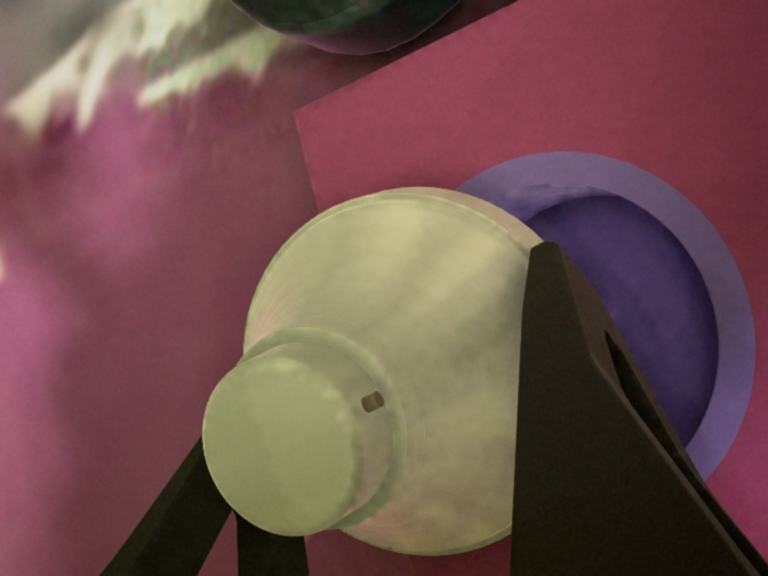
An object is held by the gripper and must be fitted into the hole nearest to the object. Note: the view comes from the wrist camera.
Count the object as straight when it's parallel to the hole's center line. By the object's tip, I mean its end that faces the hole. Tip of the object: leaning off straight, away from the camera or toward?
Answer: Away

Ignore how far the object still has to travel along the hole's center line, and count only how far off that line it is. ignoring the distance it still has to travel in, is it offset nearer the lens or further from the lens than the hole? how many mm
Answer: further from the lens, 11.5 mm

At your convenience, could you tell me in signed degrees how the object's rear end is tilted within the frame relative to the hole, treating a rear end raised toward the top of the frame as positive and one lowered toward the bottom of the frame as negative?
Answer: -8.2°
